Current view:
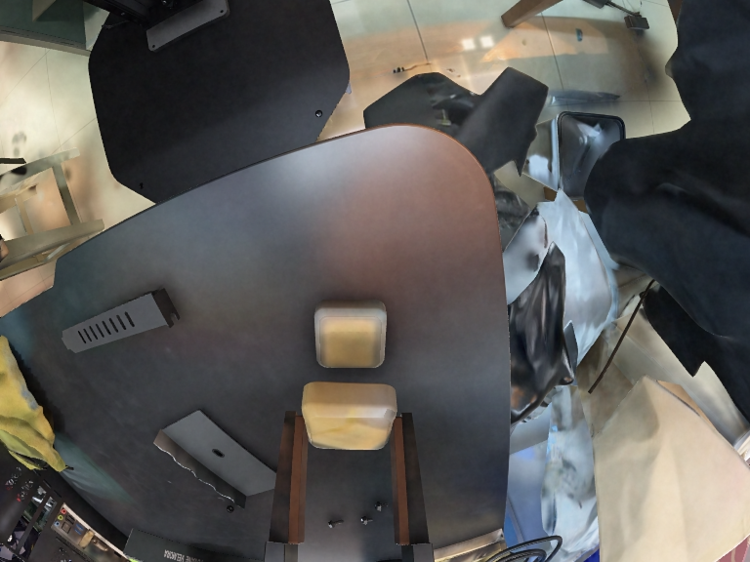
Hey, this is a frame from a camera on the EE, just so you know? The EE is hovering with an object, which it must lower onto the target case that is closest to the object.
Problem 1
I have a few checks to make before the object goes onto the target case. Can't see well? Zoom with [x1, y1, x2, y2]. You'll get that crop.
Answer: [230, 250, 460, 480]
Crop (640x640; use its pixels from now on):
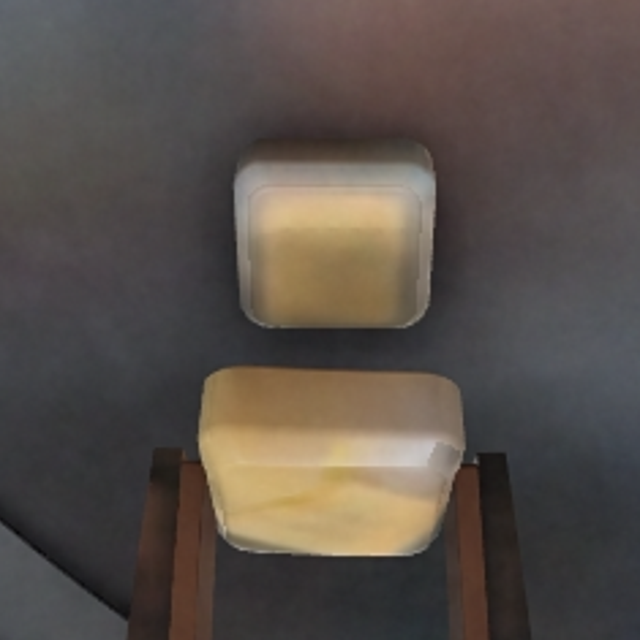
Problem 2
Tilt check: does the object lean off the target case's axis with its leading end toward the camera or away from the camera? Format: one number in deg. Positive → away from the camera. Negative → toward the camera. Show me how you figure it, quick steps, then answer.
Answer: Leading end at [330, 432]
10 mm back along its center line: [329, 494]
If it were straight, that would be at [329, 482]
The difference has a component of 13.6 px away from the camera
At about 4.94 px/mm, that's 13.6 / 4.94 = 2.8 mm
Its rear end leans asin(2.8 / 10) = 16° that way, so its leading end points toward the camera
Final answer: -16
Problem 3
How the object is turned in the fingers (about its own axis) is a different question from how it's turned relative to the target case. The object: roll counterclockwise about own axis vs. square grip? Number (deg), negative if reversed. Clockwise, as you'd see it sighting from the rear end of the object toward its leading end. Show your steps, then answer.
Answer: Across its leading end, its midline runs from [211, 426] to [448, 433]
Square in the fingers, that would run from [211, 428] to [448, 431]
So it's rolled about 2° clockwise
Final answer: -2
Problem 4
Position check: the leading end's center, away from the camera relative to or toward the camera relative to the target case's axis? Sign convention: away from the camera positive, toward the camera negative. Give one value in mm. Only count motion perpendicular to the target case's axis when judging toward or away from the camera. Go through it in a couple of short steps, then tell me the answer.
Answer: Leading end at [330, 432], target case at [334, 261]
Gap along the axis ≈ 35.0 mm
Pushed straight on, it lands at [332, 292]
Its miss has a component of 30.9 px away from the camera
Scale that way ≈ 4.84 px/mm
Offset = 30.9 / 4.84 = 6.4 mm
Final answer: 6.4
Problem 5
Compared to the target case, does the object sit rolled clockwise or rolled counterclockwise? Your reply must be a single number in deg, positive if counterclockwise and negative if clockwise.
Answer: -2
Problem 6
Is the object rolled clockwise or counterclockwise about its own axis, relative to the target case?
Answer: Clockwise
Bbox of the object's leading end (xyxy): [201, 359, 464, 486]
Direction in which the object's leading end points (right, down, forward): [-0.04, -0.62, 0.78]
